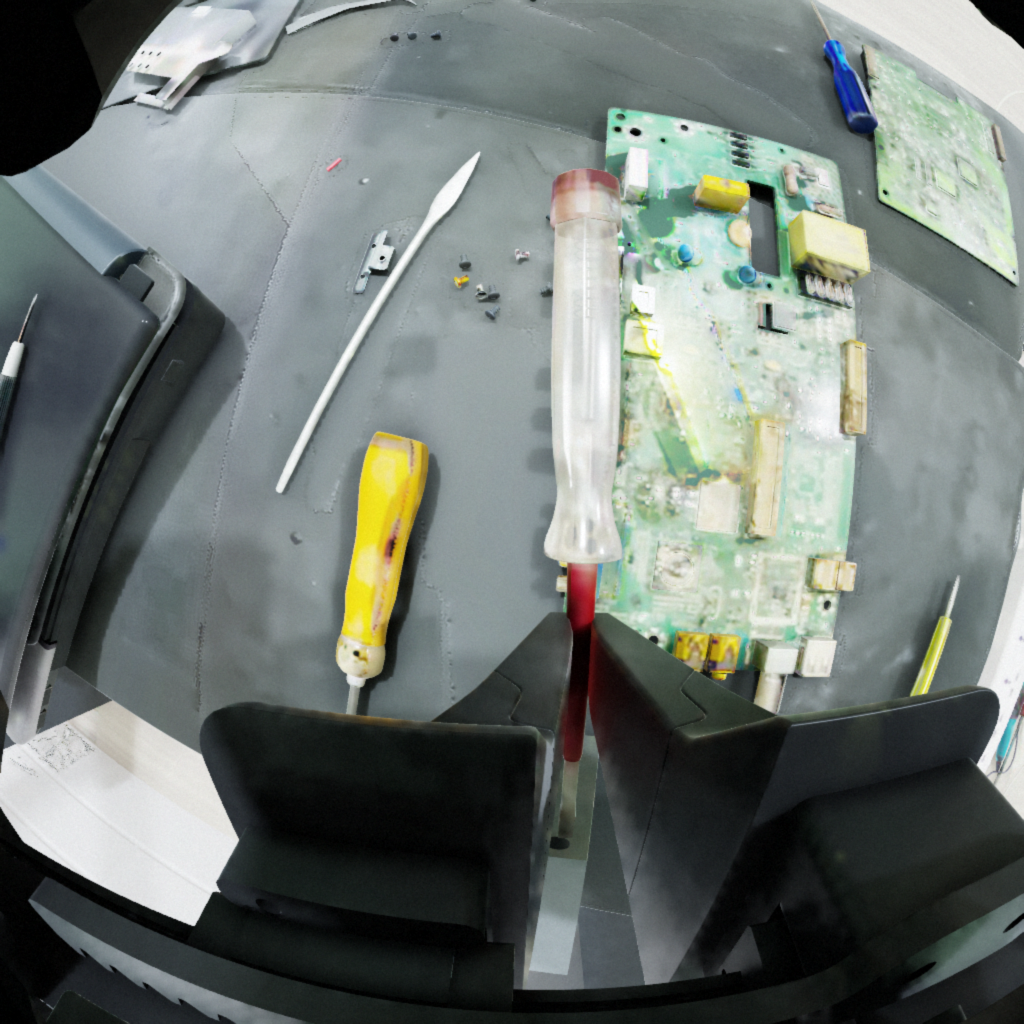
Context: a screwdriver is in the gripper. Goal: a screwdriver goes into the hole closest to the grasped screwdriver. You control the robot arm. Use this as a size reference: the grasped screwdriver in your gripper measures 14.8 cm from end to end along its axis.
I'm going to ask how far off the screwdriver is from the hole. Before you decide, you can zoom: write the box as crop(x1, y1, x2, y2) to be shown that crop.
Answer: crop(470, 700, 620, 850)
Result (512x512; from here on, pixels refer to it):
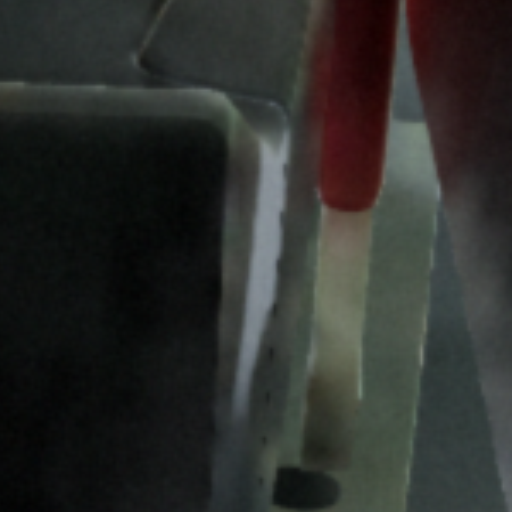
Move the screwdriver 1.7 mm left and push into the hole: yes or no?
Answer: No. Swing the screwdriver's back end 2.6° farther from the camera, pivoting on its leading end. Then make that move, and slide it straight in.
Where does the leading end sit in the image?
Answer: (324, 469)
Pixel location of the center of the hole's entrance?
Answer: (298, 488)
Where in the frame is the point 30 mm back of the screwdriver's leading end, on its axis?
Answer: (356, 95)
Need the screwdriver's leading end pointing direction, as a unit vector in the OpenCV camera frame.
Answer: [-0.03, 1.00, 0.05]
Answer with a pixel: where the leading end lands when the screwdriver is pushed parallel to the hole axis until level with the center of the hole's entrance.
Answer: (322, 489)
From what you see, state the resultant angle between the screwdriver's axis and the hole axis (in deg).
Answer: 2.9°
